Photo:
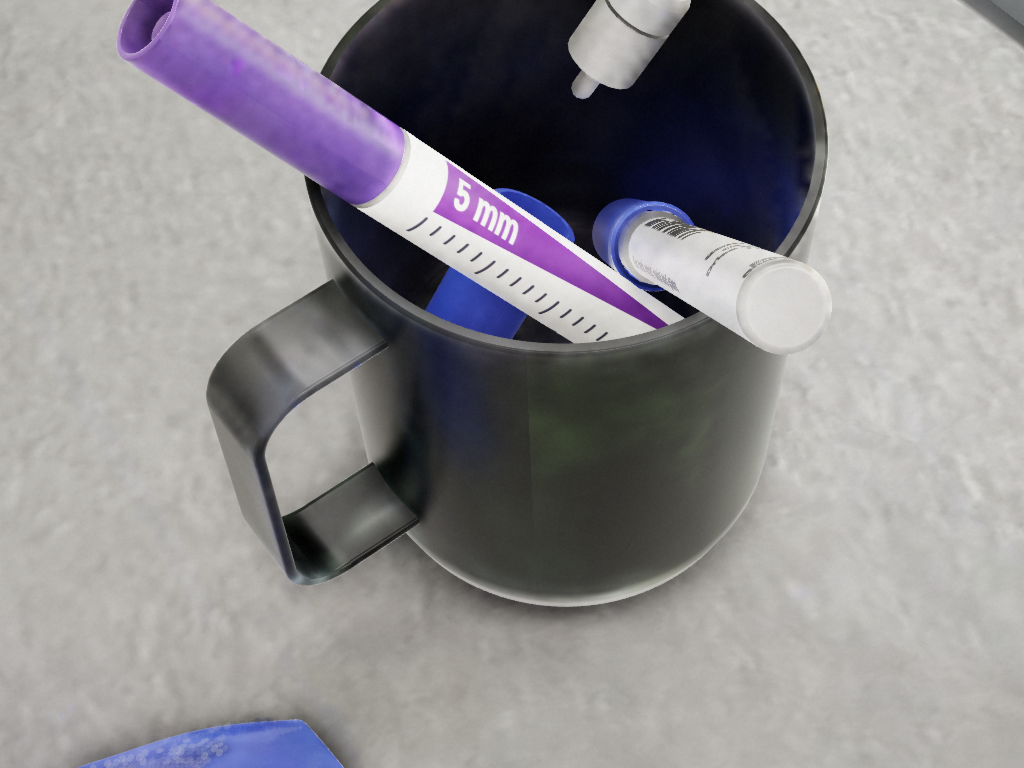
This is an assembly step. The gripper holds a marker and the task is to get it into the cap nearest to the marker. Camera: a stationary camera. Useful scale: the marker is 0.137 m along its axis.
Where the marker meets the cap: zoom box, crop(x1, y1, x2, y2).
crop(300, 0, 700, 400)
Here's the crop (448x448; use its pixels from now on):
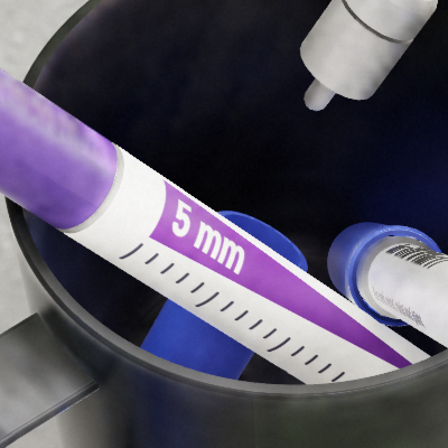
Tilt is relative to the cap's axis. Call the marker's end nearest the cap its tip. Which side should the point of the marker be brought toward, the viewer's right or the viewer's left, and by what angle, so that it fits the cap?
The viewer's right, 4.8°
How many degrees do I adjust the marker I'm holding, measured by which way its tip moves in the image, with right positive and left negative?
4.8°
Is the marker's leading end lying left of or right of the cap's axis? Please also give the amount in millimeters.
left, 4 mm
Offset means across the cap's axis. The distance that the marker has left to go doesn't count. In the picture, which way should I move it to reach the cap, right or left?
right
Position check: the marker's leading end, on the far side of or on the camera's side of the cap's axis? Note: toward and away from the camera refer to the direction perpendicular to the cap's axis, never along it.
camera's side
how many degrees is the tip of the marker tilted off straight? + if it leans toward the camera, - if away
-11.6°
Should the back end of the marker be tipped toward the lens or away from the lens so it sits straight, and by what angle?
Away from the lens, 11.6°
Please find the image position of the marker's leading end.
[310, 107]
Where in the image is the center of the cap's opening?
[260, 241]
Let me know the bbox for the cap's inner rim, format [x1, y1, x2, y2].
[220, 214, 301, 269]
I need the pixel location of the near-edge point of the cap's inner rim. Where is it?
[252, 256]
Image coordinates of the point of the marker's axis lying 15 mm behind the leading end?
[363, 33]
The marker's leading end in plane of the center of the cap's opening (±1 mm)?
no
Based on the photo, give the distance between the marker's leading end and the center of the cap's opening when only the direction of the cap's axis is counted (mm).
23 mm
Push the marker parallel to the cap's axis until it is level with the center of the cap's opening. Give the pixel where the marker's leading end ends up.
[236, 232]
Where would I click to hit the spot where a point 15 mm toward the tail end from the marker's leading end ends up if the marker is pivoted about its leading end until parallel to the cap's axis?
[359, 22]
